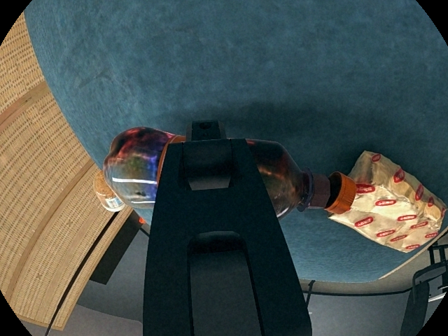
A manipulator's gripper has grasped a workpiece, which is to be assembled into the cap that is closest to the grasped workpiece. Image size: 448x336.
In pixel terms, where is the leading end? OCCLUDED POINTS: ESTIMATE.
x=322, y=192
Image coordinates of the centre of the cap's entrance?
x=330, y=189
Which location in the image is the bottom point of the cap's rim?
x=322, y=206
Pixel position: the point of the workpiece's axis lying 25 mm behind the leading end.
x=290, y=188
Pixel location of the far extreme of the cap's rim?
x=323, y=187
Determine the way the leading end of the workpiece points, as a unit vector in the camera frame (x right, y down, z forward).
[0.99, 0.13, -0.09]
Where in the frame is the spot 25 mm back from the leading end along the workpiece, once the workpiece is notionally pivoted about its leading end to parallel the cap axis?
x=293, y=179
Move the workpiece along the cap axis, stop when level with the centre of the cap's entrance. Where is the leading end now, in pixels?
x=330, y=196
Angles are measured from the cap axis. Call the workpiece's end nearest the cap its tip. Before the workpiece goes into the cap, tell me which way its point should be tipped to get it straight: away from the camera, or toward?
Toward
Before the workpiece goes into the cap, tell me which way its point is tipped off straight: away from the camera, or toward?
Away
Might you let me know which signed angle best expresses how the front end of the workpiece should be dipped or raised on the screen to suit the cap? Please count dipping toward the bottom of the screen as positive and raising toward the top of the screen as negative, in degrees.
+15°
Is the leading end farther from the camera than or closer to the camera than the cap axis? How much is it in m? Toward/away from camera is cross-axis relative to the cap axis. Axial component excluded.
0.0051 m closer
